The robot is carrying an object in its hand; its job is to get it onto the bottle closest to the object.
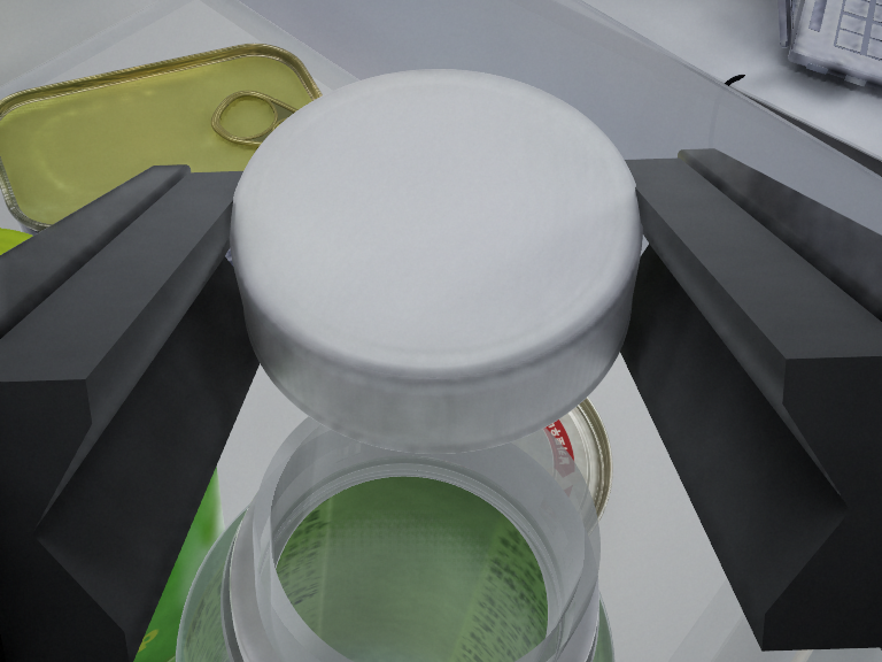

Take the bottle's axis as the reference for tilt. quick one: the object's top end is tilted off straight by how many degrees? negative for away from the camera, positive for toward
+3°

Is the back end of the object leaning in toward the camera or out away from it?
toward

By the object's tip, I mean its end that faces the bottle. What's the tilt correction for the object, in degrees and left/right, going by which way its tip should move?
7° left

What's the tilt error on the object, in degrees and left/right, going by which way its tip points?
7° right

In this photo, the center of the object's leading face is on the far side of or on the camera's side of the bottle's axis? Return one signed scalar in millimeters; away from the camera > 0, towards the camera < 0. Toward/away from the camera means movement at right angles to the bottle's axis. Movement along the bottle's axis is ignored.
22.5

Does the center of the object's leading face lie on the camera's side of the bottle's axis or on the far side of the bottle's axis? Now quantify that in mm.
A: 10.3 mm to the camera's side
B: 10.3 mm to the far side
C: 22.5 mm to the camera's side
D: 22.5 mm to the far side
D

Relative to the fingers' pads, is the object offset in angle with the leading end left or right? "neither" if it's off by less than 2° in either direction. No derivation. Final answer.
neither

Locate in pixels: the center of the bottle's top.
[429, 523]

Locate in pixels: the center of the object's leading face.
[437, 285]

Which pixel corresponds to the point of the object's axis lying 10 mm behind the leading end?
[436, 222]

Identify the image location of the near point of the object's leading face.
[402, 453]

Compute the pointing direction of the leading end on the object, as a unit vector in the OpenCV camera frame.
[0.01, 0.58, 0.81]

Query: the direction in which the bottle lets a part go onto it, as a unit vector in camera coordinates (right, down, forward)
[-0.12, 0.60, 0.79]

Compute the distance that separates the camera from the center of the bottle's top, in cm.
10.7 cm

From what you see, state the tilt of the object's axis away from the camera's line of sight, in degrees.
38

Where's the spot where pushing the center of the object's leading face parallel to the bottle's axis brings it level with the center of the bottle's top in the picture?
[427, 337]

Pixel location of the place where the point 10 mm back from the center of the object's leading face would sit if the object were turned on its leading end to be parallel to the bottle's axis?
[449, 220]
